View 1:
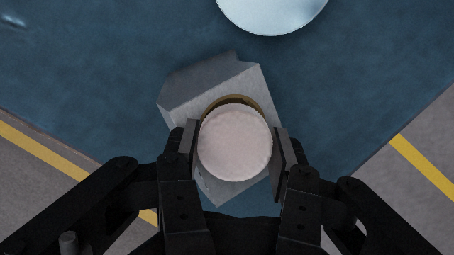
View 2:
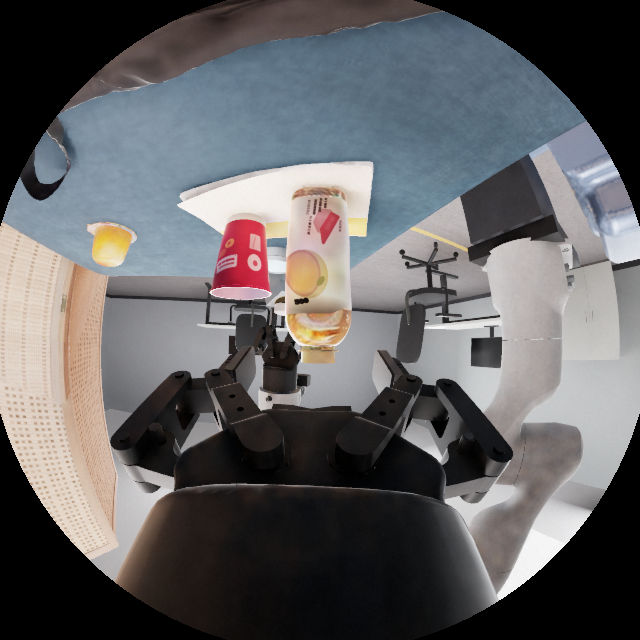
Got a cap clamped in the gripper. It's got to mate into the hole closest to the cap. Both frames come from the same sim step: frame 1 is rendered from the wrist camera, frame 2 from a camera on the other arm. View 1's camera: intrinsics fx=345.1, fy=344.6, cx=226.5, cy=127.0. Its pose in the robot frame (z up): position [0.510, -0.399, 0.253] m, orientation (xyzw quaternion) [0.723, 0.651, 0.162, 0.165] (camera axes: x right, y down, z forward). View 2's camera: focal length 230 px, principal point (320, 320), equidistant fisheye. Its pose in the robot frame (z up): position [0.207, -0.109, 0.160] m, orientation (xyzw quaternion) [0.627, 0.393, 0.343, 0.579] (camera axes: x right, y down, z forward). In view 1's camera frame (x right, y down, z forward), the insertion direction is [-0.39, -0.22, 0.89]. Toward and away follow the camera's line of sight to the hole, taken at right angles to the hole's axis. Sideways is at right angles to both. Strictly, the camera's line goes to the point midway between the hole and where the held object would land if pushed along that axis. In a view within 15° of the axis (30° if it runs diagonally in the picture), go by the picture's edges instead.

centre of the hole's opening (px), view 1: (232, 131)
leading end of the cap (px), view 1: (234, 137)
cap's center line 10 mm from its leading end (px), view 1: (234, 143)
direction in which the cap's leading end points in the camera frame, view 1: [-0.01, -0.27, 0.96]
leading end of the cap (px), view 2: (283, 305)
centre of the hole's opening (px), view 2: (284, 301)
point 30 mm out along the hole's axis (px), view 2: (286, 313)
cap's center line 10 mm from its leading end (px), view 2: (283, 310)
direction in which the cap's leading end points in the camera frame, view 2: [0.10, -0.96, 0.26]
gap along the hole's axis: 9.2 mm
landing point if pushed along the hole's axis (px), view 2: (283, 302)
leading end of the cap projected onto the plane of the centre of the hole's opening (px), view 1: (227, 133)
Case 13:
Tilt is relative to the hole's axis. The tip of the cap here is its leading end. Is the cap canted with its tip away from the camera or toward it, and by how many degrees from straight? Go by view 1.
Tip away from the camera, 18°
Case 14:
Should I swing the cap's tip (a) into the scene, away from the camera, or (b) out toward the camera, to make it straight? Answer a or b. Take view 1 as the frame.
b
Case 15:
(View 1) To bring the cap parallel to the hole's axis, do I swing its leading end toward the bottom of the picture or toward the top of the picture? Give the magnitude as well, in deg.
down, 14°
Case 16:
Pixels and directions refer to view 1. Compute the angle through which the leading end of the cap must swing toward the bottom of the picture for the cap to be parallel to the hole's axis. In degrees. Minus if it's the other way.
14
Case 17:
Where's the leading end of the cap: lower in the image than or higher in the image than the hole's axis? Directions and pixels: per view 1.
lower
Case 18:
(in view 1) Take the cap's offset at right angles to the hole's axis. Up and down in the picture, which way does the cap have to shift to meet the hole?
Up
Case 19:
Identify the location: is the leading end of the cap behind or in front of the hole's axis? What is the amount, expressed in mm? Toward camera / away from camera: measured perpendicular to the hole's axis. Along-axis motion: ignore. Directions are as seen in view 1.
in front, 2.6 mm
